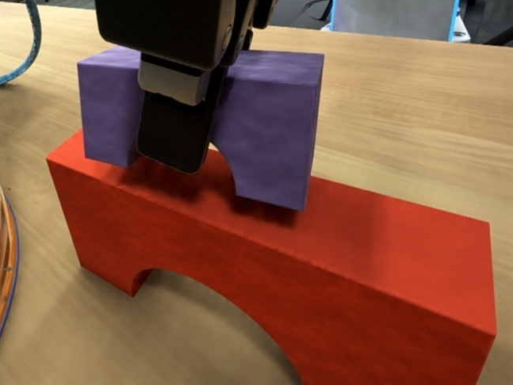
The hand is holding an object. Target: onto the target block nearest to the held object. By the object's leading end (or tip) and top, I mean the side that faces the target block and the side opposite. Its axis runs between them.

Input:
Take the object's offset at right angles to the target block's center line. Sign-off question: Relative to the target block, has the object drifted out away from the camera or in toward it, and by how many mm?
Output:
Out away from the camera, 1.8 mm
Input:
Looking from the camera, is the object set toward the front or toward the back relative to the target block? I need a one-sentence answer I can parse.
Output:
It is set toward the back.
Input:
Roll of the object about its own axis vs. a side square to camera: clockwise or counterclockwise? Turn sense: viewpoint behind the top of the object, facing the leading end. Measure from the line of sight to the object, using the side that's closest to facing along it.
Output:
clockwise
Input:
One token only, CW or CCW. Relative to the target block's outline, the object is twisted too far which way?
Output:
CCW
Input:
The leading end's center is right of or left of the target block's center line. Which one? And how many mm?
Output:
left, 5.1 mm
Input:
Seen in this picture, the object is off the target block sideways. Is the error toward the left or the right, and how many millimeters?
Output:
Toward the left, 5.1 mm
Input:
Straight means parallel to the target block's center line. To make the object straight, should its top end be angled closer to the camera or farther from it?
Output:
It should be angled closer to the camera.
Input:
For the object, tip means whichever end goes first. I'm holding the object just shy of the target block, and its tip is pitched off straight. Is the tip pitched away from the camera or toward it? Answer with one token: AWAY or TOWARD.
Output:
TOWARD
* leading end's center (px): [195, 157]
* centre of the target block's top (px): [212, 181]
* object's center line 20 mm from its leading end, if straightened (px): [190, 110]
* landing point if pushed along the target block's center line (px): [198, 179]
